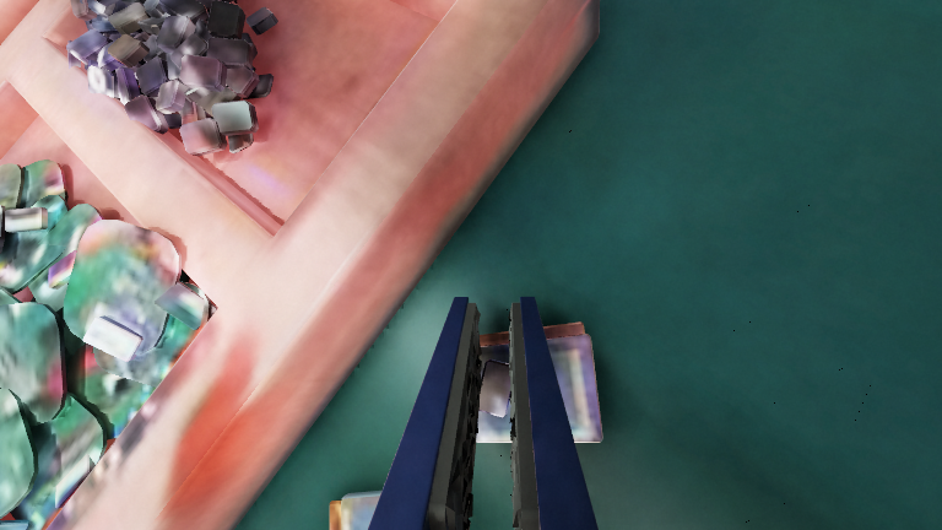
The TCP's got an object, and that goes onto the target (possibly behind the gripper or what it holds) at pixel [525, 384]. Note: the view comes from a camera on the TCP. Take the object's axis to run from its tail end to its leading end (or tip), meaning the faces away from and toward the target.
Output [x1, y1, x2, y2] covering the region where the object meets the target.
[330, 180, 680, 530]
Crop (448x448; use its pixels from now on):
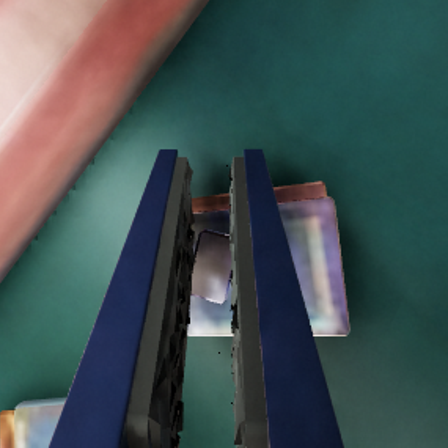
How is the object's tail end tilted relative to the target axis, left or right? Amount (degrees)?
Hard to tell from this view: somewhere between 3 degrees right and 32 degrees right. I'd look again from closer, or from another side.
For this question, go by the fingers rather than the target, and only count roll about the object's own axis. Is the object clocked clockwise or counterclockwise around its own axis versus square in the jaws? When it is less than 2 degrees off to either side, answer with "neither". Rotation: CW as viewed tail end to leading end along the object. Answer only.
Clockwise
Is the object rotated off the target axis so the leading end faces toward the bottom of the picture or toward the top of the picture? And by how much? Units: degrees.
Up, 5 degrees
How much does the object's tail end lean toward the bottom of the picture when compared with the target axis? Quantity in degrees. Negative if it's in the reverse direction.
5
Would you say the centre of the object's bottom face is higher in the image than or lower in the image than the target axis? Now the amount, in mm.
Lower, 0.3 mm
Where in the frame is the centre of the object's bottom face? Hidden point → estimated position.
[212, 264]
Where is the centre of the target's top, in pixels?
[250, 261]
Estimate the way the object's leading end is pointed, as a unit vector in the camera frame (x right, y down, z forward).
[0.10, 0.17, 0.98]
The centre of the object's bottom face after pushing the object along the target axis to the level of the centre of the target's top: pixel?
[215, 262]
